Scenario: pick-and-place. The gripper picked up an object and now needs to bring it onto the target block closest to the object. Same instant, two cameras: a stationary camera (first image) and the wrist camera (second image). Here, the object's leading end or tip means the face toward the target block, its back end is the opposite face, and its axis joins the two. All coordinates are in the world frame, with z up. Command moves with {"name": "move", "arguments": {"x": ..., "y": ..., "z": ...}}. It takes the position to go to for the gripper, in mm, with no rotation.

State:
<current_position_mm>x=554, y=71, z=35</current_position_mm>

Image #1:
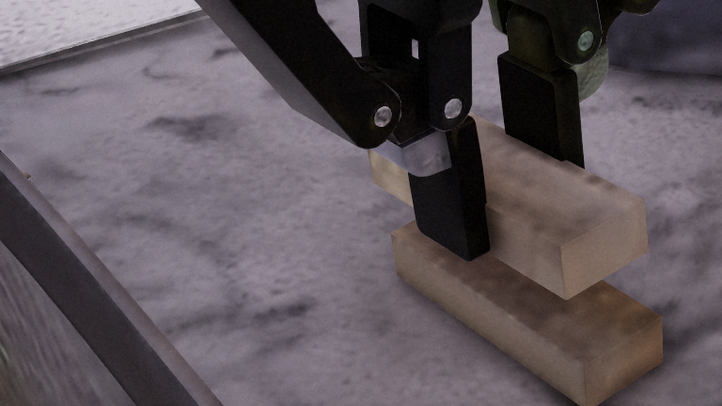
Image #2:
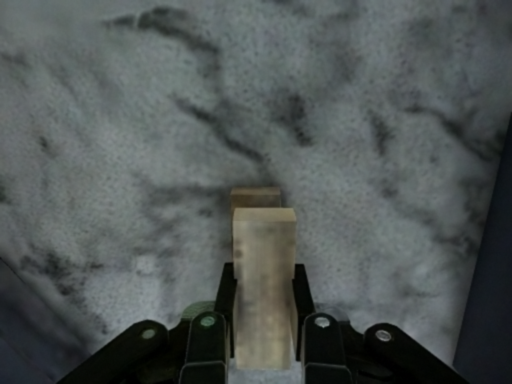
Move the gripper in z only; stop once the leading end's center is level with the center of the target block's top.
{"name": "move", "arguments": {"x": 554, "y": 71, "z": 15}}

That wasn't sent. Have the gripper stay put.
{"name": "move", "arguments": {"x": 554, "y": 71, "z": 35}}
